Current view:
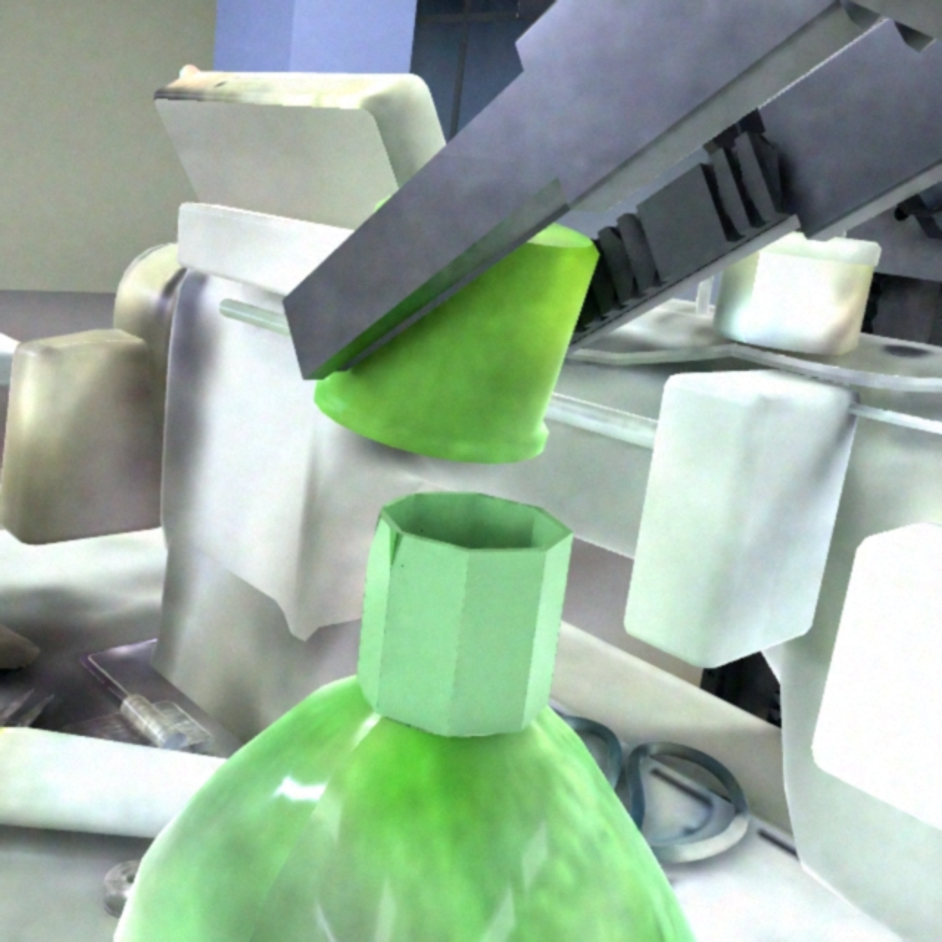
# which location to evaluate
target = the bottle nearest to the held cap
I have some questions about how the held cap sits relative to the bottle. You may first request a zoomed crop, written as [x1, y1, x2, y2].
[200, 220, 670, 690]
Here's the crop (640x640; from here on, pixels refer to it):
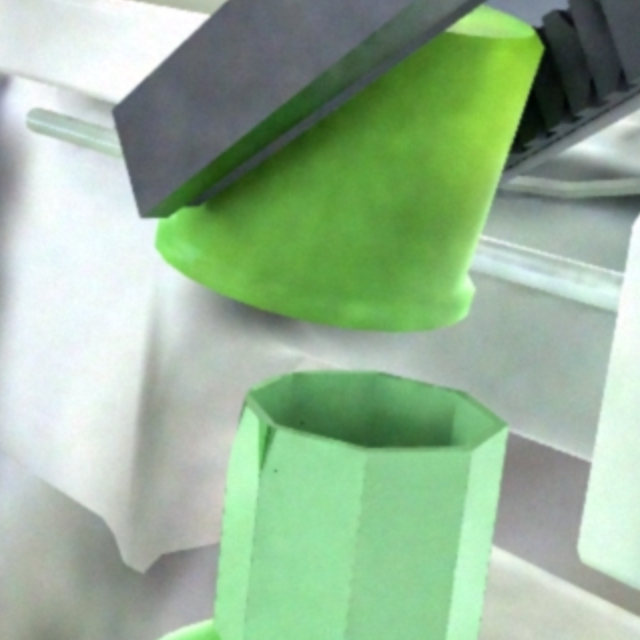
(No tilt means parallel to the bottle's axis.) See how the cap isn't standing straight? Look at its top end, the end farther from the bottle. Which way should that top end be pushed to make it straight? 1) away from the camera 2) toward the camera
1
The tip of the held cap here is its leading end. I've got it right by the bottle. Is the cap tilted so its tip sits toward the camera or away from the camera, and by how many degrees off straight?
Tip away from the camera, 6°
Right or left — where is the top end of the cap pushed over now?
It is pushed over to the right.
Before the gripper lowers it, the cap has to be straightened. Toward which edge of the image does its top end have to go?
Left
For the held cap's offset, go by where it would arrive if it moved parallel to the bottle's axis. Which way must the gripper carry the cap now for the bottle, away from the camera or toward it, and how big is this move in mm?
Toward the camera, 8.6 mm.
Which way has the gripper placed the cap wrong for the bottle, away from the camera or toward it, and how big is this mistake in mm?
Away from the camera, 8.6 mm.
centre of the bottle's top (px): (372,406)
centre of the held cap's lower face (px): (312,276)
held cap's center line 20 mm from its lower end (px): (349,110)
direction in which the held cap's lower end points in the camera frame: [-0.22, 0.91, 0.36]
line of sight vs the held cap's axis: 71°
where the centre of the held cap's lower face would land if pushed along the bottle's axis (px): (300,376)
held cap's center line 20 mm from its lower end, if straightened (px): (332,104)
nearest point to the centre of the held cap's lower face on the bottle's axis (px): (385,302)
